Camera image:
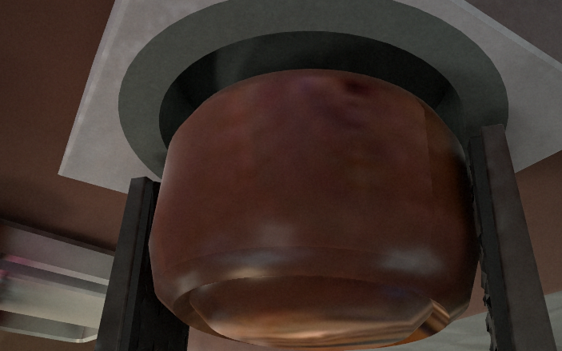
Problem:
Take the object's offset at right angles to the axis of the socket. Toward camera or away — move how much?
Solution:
6 mm toward the camera.

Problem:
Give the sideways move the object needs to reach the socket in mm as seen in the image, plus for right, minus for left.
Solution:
-1 mm
